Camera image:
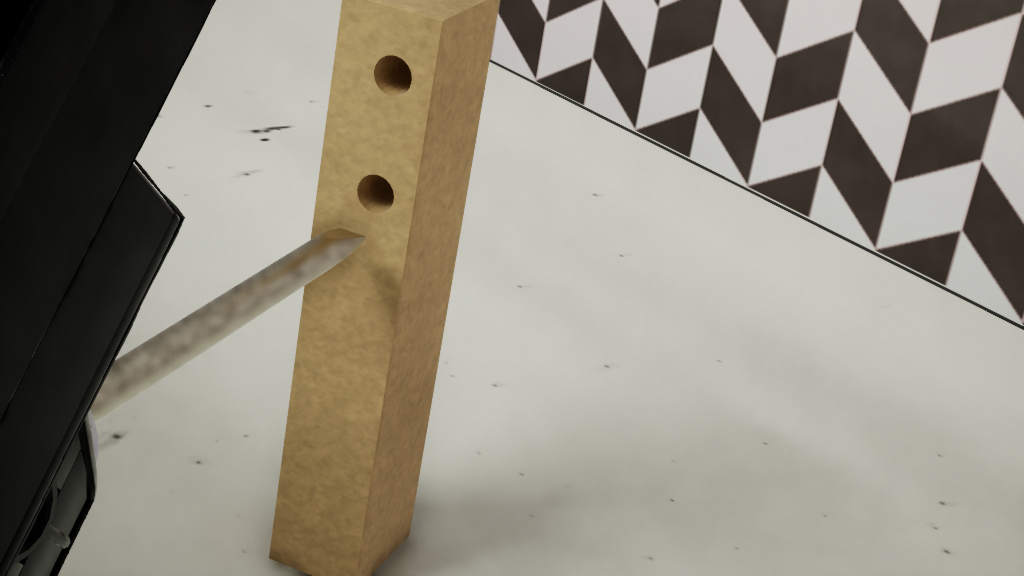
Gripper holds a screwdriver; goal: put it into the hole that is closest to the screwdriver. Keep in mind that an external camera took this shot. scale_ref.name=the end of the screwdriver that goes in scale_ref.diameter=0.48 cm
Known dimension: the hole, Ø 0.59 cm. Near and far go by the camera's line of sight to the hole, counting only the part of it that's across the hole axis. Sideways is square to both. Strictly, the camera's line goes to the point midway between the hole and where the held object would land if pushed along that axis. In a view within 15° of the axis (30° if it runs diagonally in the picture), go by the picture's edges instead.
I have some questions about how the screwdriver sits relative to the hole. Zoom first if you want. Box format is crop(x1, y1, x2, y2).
crop(240, 150, 420, 330)
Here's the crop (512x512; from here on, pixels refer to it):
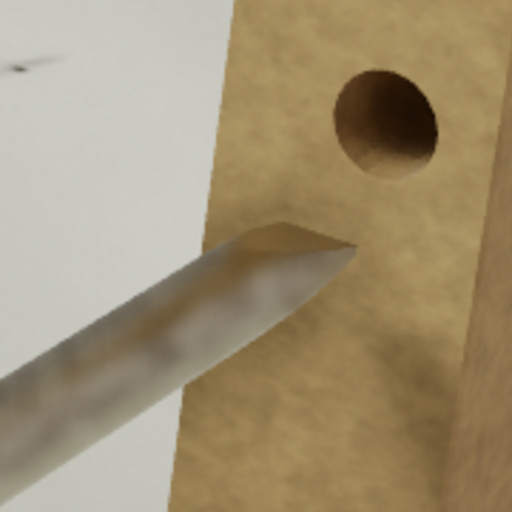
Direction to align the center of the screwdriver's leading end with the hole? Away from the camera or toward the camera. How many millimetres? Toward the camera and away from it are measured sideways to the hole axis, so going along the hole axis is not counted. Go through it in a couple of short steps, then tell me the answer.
Leading end at (319, 239), hole at (385, 125)
Gap along the axis ≈ 5.4 mm
Pushed straight in, it lands at (368, 207)
Its miss has a component of 58.9 px away from the camera
Scale that way ≈ 16.69 px/mm
Offset = 58.9 / 16.69 = 3.5 mm
Final answer: Toward, 3.5 mm
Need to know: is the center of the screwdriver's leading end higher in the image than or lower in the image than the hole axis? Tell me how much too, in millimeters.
Lower, 3.0 mm
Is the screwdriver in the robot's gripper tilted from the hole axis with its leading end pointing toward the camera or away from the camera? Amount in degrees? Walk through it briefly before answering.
If it were straight, the screwdriver would be seen about 33° from end-on
It's seen about 33° from end-on
Its rear end leans 33 - 33 = 0°
Final answer: 0°
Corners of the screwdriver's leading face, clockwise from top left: (283, 214), (359, 239), (355, 263), (280, 238)
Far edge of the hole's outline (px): (344, 152)
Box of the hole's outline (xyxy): [333, 69, 437, 180]
